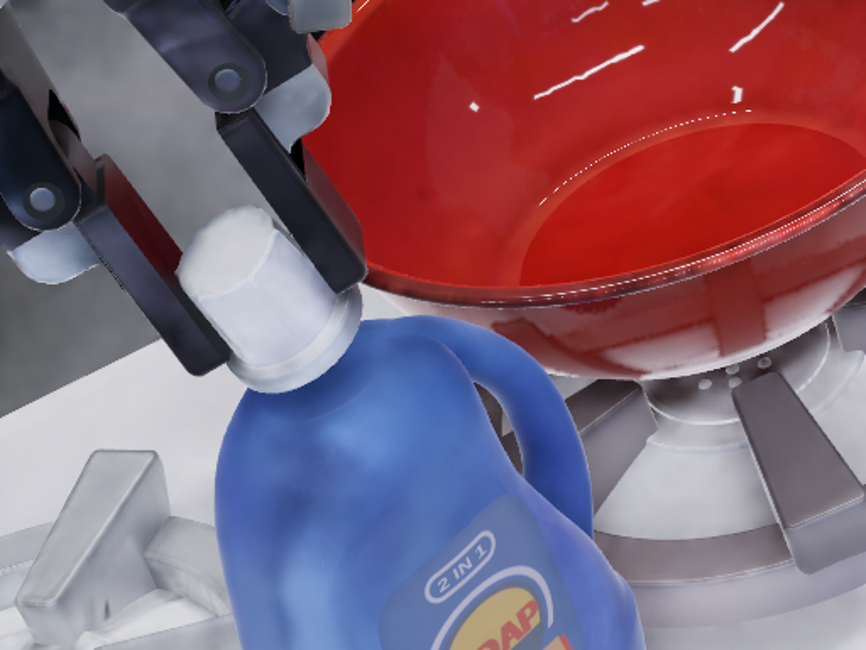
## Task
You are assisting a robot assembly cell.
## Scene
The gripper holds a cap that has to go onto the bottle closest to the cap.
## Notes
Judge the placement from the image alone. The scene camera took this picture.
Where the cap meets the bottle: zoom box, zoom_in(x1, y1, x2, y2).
zoom_in(120, 190, 480, 550)
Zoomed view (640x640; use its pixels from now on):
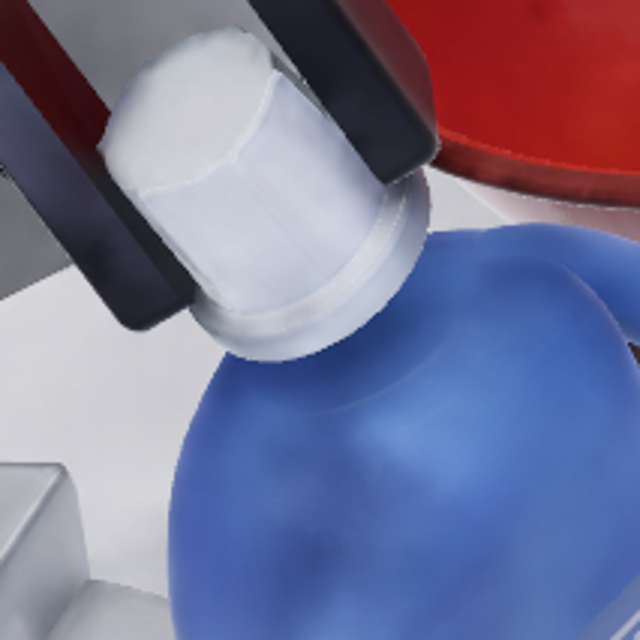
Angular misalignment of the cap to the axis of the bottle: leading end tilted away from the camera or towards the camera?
Away
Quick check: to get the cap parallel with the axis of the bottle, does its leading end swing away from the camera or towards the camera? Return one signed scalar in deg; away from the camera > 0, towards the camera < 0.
-7
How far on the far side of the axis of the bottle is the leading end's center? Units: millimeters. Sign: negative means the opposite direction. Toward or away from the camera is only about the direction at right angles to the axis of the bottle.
-2.3
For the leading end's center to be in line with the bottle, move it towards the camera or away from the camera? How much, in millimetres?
Away, 2.3 mm
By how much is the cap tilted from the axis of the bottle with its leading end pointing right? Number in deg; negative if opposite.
14
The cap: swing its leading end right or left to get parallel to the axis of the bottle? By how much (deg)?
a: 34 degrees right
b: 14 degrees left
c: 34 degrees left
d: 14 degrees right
b
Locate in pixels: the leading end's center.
(317, 251)
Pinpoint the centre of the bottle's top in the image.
(349, 328)
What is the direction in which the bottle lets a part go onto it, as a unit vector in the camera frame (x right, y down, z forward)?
[0.32, 0.76, 0.57]
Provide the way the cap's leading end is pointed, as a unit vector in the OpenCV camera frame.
[0.49, 0.57, 0.66]
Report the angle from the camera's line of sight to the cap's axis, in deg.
50 degrees
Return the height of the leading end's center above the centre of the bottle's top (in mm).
11.4 mm
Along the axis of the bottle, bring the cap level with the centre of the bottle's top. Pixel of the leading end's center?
(357, 339)
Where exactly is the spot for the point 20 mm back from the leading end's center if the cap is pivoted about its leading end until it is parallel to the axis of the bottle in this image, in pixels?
(245, 91)
